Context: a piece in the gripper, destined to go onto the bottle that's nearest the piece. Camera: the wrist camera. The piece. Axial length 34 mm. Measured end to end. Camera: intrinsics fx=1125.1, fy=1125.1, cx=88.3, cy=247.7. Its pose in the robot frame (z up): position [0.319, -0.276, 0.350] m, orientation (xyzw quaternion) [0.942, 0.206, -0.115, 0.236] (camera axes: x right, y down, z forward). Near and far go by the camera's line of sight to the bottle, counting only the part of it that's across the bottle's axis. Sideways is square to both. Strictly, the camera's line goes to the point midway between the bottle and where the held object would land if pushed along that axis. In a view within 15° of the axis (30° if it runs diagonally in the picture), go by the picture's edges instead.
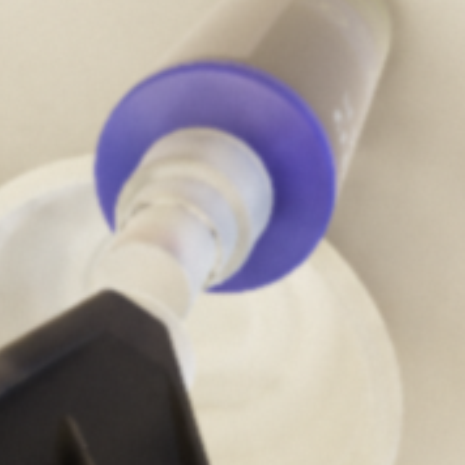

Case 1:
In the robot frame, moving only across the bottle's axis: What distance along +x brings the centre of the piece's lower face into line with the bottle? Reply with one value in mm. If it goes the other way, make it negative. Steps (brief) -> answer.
Move right ≈ -2.8 mm, along [0.99, -0.11, 0.00]
Move to the far side ≈ 1.9 mm, along [-0.11, -0.99, 0.00]
x: -2.8 × 0.99 + 1.9 × -0.11 = -3.0 mm
Final answer: -3.0
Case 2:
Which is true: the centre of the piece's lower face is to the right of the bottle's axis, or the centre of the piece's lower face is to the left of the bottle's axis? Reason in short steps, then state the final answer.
Leading end at [123, 353], bottle at [141, 291]
Gap along the axis ≈ 21.6 mm
Pushed straight on, it lands at [161, 291]
Its miss has a component of 16.9 px right
Scale that way ≈ 5.99 px/mm
Offset = 16.9 / 5.99 = 2.8 mm
Final answer: right
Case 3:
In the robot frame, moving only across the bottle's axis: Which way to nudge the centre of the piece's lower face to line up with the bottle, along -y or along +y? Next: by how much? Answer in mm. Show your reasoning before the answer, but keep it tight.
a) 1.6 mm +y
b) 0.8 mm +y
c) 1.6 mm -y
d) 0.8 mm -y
Move right ≈ -2.8 mm, along [0.99, -0.11, 0.00]
Move to the far side ≈ 1.9 mm, along [-0.11, -0.99, 0.00]
y: -2.8 × -0.11 + 1.9 × -0.99 = -1.6 mm
Final answer: c
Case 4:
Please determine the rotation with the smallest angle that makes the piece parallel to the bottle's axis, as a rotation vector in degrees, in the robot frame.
[-1, 0, 0]
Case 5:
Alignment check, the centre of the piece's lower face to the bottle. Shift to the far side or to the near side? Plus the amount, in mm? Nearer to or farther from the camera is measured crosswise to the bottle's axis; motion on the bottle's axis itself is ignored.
far side, 1.9 mm
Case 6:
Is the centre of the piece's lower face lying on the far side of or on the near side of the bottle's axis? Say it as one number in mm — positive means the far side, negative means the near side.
-1.9
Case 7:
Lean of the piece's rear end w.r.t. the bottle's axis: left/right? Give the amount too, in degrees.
right, 1°
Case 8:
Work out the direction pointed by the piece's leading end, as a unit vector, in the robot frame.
[-0.01, 0.01, -1.00]
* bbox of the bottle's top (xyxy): [92, 244, 191, 337]
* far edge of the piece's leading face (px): [92, 403]
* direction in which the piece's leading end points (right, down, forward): [0.31, -0.41, 0.86]
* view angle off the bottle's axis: 31°
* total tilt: 1°
